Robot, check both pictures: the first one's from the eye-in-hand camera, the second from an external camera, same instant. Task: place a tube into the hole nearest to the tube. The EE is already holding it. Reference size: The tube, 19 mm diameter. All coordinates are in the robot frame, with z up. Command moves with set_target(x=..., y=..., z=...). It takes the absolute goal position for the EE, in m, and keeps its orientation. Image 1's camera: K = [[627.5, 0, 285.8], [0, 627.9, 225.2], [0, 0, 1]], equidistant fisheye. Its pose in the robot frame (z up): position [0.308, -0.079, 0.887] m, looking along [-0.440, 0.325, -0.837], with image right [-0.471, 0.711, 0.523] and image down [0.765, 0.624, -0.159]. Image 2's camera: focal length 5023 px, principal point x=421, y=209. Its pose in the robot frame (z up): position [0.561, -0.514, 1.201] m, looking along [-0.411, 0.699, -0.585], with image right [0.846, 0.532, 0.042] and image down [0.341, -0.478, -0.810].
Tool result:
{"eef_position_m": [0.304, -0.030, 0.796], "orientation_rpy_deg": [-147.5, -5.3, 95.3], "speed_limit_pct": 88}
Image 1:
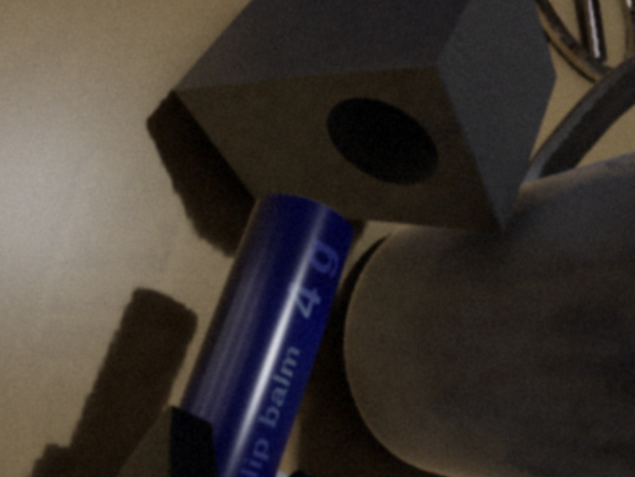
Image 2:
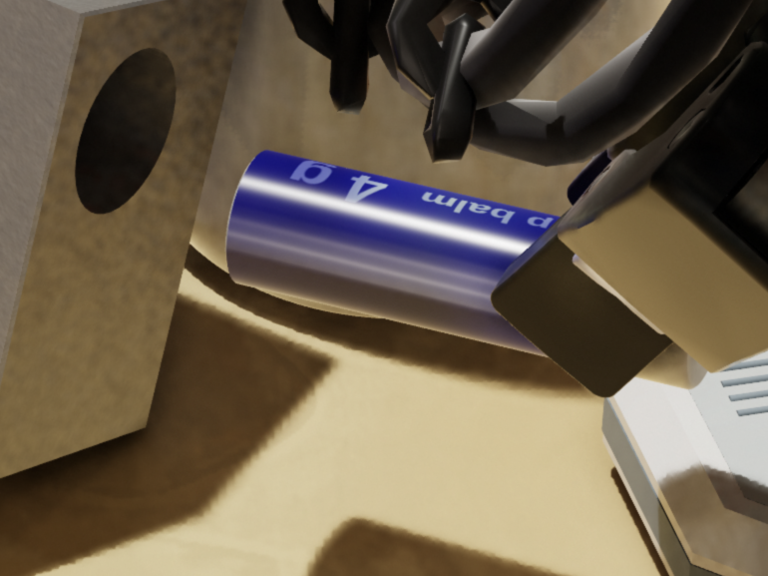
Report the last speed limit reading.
88%
